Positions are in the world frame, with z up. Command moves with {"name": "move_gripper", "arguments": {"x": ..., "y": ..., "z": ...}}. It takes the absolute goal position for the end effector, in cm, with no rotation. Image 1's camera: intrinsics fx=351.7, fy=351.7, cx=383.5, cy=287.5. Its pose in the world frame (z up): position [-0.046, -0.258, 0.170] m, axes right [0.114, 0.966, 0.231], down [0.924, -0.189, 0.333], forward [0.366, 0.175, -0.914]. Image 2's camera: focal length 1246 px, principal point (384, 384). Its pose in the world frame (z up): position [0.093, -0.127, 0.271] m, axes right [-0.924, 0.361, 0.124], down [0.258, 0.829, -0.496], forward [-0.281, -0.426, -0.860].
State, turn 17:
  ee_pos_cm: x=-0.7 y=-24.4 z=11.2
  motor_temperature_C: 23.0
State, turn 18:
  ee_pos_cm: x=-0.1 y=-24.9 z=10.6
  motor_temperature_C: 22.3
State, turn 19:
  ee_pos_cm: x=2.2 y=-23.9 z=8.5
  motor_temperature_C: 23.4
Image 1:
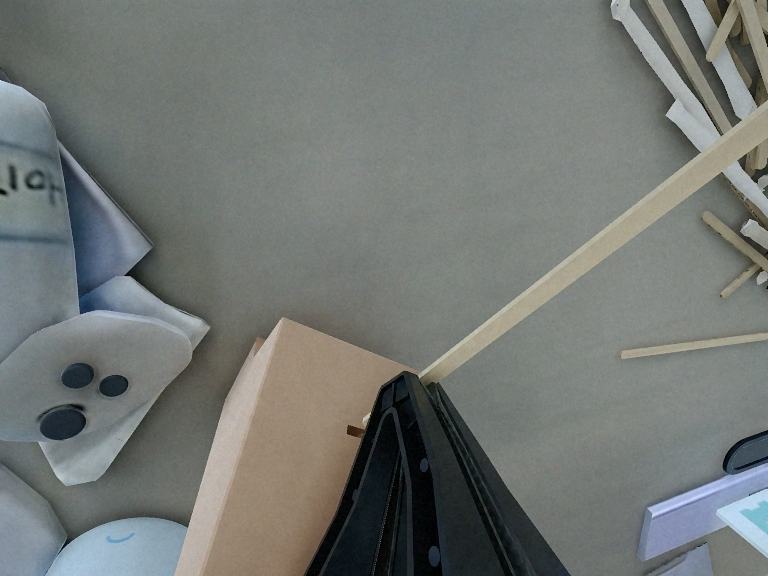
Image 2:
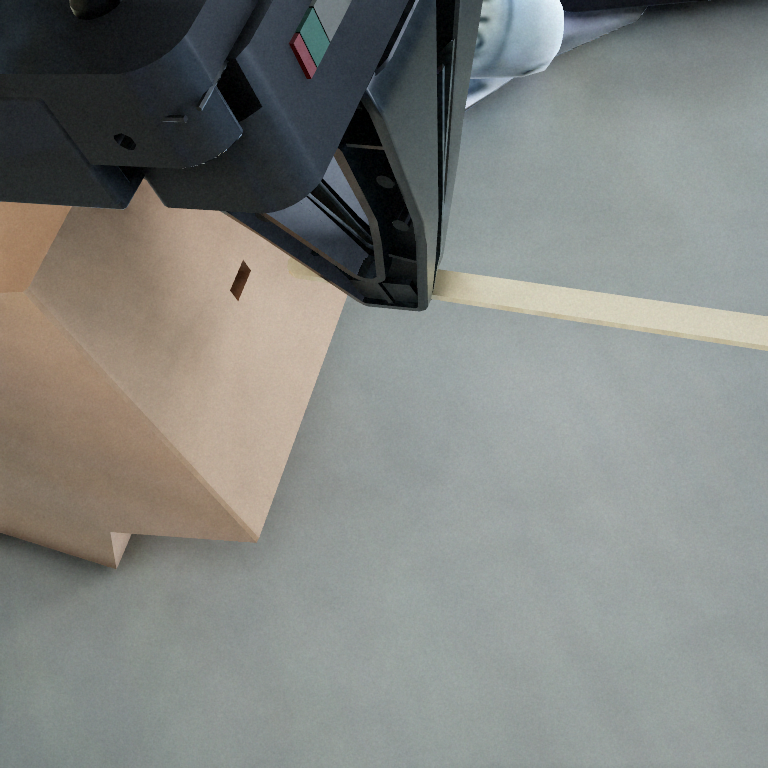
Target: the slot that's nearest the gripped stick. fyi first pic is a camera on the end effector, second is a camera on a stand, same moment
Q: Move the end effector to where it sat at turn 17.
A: {"name": "move_gripper", "arguments": {"x": -0.7, "y": -24.4, "z": 11.2}}
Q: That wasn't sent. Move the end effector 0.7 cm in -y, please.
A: {"name": "move_gripper", "arguments": {"x": 2.2, "y": -24.6, "z": 8.5}}
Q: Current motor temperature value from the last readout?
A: 23.4 C
